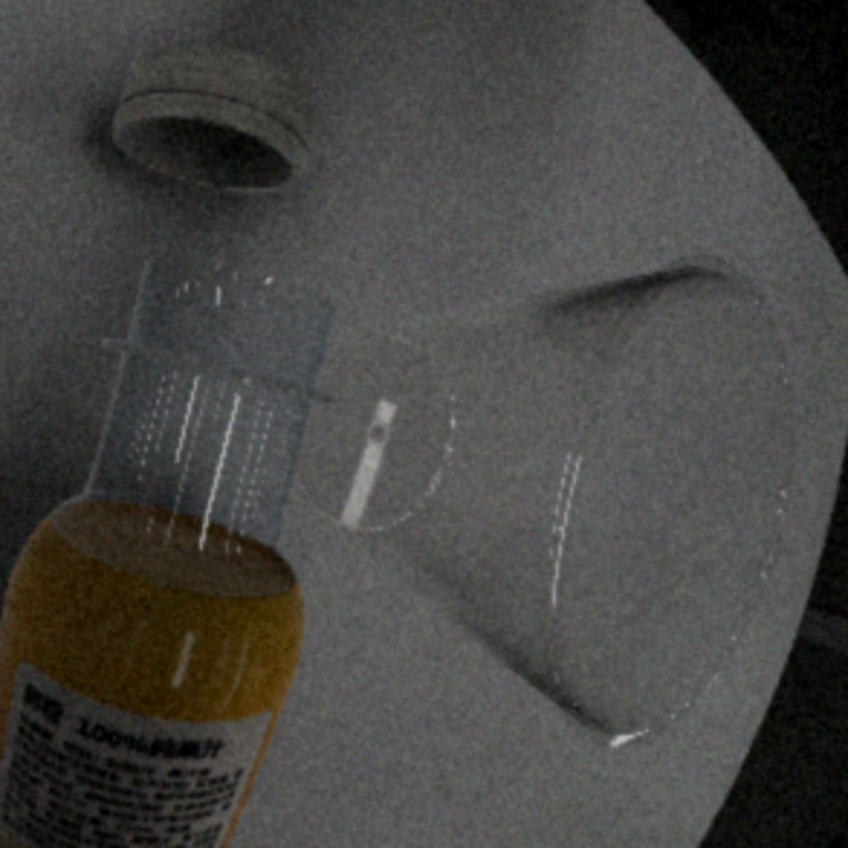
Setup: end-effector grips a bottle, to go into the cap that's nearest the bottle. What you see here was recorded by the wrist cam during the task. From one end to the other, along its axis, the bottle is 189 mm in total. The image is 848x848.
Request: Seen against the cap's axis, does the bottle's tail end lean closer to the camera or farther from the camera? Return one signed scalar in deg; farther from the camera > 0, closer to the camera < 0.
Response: 4
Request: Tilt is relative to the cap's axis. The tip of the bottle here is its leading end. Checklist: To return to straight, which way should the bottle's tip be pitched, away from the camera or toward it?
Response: The tip should be pitched 4° away from the camera.
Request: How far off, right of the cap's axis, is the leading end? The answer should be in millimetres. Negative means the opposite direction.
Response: 11.4
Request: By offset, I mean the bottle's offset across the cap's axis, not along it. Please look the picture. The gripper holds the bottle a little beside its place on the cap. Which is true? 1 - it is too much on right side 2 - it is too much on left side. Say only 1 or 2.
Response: 1
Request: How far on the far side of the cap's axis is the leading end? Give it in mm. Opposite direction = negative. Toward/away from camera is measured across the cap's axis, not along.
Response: -17.1
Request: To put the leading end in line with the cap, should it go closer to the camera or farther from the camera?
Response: farther
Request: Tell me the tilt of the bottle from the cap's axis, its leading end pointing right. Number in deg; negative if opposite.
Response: 1
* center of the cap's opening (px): (206, 155)
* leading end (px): (242, 282)
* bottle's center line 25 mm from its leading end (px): (204, 429)
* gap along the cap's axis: 26.7 mm
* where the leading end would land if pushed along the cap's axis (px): (275, 137)
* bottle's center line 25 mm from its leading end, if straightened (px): (207, 431)
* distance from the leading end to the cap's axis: 20.5 mm
